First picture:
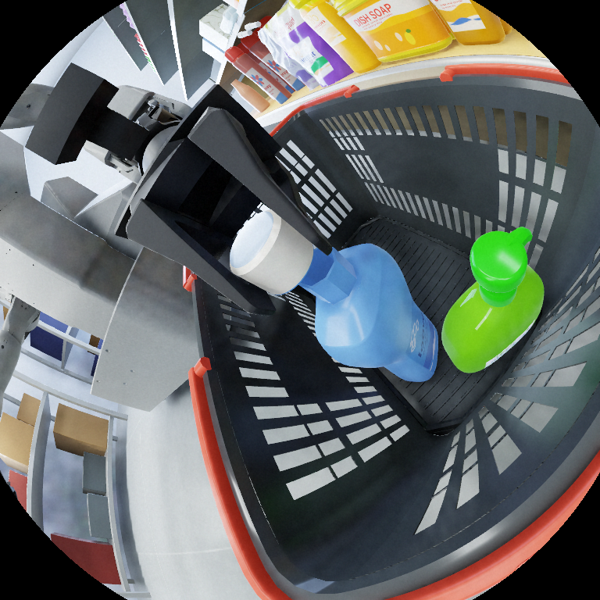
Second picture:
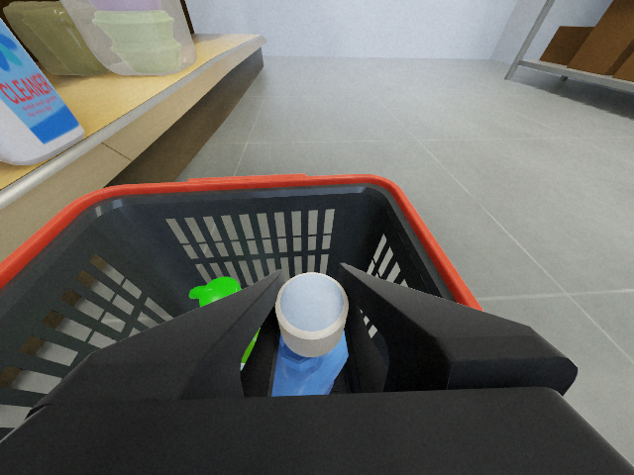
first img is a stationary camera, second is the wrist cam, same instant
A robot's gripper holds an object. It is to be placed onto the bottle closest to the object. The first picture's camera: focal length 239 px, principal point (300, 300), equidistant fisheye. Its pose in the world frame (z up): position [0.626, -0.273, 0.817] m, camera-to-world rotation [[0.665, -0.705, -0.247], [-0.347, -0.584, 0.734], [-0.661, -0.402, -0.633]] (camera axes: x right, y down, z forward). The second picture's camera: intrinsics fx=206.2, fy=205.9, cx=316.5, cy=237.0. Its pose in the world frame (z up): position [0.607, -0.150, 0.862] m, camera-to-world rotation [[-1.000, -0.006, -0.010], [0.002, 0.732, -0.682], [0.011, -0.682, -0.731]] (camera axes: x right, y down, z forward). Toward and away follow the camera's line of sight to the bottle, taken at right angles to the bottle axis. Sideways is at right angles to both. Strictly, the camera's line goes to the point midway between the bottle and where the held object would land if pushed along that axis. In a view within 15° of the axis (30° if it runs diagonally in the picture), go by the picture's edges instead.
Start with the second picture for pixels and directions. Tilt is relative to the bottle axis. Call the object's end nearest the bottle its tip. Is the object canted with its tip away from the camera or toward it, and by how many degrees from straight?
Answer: Tip toward the camera, 4°
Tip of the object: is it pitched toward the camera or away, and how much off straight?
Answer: Toward, 4°
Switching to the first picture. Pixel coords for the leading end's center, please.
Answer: (287, 263)
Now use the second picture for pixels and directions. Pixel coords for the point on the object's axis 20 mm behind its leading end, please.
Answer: (311, 301)
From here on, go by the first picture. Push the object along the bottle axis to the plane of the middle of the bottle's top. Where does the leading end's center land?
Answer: (307, 278)
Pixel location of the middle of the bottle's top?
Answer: (315, 266)
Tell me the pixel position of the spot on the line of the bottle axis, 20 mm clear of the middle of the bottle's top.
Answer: (286, 243)
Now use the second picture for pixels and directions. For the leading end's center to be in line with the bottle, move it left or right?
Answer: left
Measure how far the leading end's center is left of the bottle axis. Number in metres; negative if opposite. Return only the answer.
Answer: -0.0067
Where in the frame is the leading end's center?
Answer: (312, 323)
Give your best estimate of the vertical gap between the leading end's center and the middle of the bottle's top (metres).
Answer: 0.0139 m
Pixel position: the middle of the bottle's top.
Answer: (299, 337)
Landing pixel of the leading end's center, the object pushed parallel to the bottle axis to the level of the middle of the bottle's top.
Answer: (312, 333)
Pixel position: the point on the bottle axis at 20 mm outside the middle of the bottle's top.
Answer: (297, 322)
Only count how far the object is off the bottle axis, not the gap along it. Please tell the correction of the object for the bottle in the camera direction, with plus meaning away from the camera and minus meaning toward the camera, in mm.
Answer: -1.1 mm
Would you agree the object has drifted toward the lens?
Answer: No
